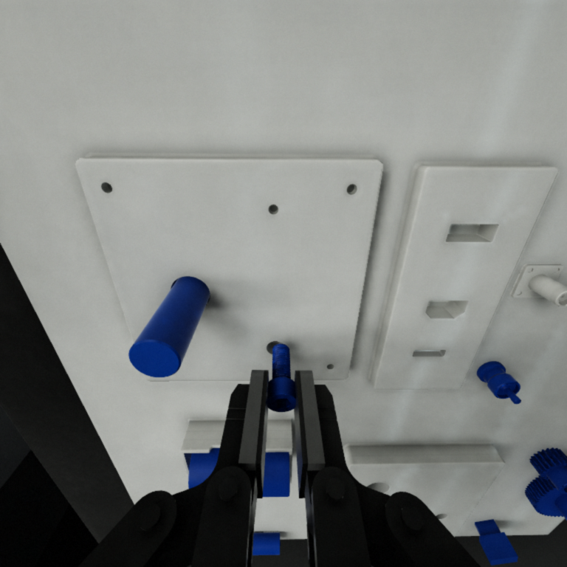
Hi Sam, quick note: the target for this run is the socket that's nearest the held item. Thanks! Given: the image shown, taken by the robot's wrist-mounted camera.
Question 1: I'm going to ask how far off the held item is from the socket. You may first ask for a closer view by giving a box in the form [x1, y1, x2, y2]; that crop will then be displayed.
[230, 300, 350, 420]
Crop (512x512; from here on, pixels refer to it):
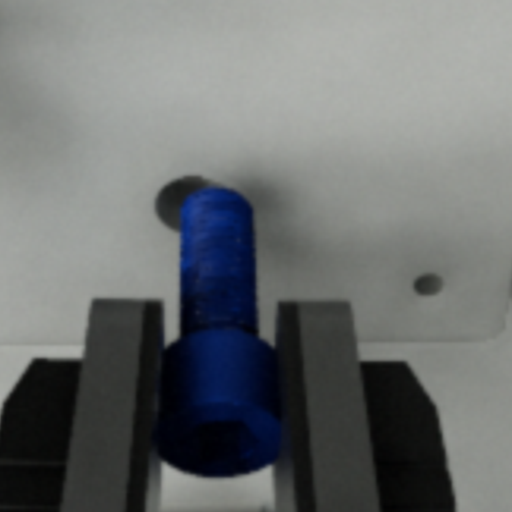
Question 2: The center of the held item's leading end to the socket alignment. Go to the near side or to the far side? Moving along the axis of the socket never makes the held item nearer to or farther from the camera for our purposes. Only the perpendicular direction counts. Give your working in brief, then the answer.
Leading end at (217, 210), socket at (193, 206)
Gap along the axis ≈ 5.7 mm
Pushed straight in, it lands at (216, 176)
Its miss has a component of 29.9 px to the near side
Scale that way ≈ 6.55 px/mm
Offset = 29.9 / 6.55 = 4.6 mm
Answer: Far side
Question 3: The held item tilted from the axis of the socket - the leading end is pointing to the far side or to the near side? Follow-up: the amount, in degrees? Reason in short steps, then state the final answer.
Leading end at (217, 210)
20 mm back along its center line: (219, 365)
If it were straight, that would be at (219, 351)
The difference has a component of 15.0 px to the far side
At about 7.16 px/mm, that's 15.0 / 7.16 = 2.1 mm
Its back end leans asin(2.1 / 20) = 6° that way, so its leading end points to the near side
Answer: Near side, 6 degrees
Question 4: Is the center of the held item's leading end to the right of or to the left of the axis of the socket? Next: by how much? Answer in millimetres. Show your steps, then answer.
Leading end at (217, 210), socket at (193, 206)
Gap along the axis ≈ 5.7 mm
Pushed straight in, it lands at (216, 176)
Its miss has a component of 23.0 px right
Scale that way ≈ 8.54 px/mm
Offset = 23.0 / 8.54 = 2.7 mm
Answer: Right, 2.7 mm
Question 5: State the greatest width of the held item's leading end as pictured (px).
73 px
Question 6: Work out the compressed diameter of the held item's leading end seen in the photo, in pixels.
50 px
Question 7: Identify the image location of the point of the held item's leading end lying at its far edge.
(217, 234)
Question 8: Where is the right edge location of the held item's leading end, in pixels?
(254, 210)
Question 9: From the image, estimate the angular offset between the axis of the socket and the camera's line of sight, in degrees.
42 degrees
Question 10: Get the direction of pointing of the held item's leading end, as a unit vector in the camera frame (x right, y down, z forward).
[-0.02, -0.57, 0.82]
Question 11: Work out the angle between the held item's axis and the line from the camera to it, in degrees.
48 degrees
